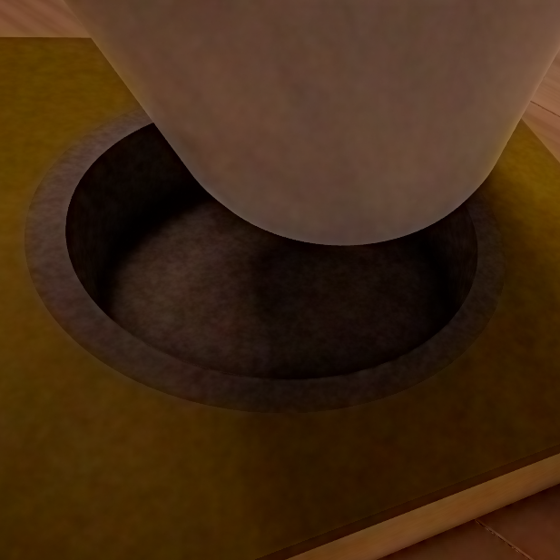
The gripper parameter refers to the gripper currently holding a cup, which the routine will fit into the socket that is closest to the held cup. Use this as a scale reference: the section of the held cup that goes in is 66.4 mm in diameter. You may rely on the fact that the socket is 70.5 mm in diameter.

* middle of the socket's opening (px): (290, 213)
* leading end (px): (343, 109)
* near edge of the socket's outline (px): (272, 380)
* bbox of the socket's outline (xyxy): [66, 104, 477, 379]
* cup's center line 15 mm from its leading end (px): (339, 36)
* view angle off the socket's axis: 49°
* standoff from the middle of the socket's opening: 0.010 m
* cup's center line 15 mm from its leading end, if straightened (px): (353, 24)
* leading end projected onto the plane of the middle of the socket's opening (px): (338, 155)
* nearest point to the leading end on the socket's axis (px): (292, 166)
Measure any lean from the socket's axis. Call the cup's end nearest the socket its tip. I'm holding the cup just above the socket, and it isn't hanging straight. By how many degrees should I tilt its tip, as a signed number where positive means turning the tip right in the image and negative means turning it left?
-8°
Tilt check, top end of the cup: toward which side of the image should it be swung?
Right
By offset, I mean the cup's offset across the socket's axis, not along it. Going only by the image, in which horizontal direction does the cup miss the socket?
Rightward
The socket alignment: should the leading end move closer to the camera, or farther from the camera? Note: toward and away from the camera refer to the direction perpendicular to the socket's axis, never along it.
closer
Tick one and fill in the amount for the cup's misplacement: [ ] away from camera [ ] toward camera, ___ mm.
Away from camera, 20 mm
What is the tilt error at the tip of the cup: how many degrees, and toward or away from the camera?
15° away from the camera
